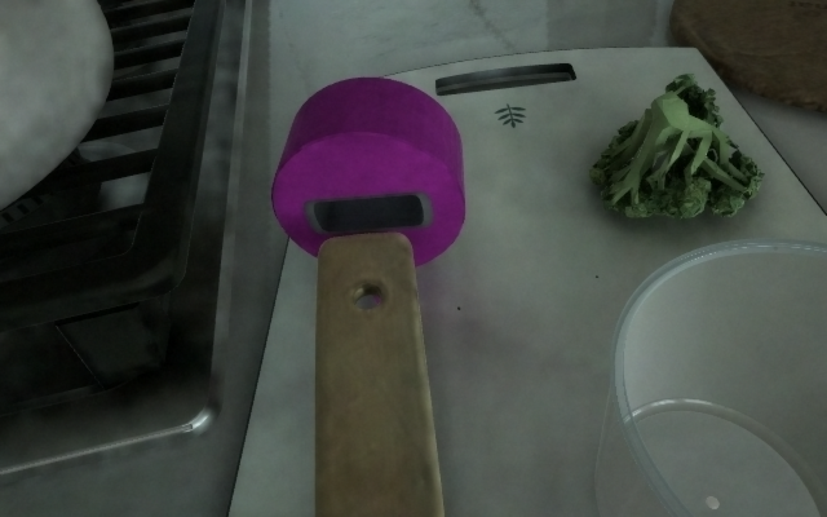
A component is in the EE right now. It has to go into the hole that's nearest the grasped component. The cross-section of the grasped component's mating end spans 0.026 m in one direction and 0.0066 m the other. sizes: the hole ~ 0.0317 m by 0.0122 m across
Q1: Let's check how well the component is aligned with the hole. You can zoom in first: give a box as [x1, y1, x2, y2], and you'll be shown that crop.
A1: [110, 117, 510, 517]
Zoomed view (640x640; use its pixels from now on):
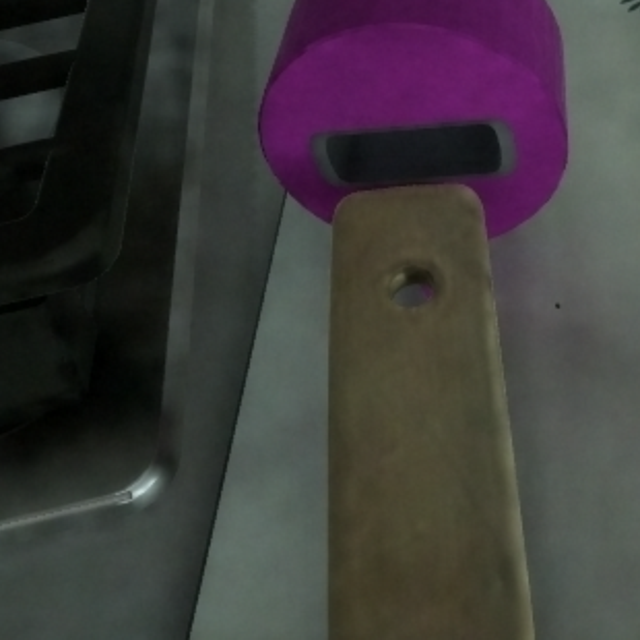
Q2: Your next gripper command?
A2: Tilt the component's tail end 8 degrees to the left and 6 degrees nearer to the camera, pivoting on its leading end. Turn it 7 degrees anticlockwise, as seen from its tail end. Then guide it straight in.
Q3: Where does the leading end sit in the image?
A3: [407, 192]
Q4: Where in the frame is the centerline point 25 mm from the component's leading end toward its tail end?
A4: [414, 322]
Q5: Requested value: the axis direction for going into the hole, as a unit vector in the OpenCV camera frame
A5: [0.03, -0.76, 0.65]
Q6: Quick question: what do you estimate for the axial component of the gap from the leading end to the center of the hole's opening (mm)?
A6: 9.2
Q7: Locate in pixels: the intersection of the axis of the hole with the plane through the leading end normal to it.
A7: [408, 192]
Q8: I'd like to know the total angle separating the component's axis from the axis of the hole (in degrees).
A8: 10
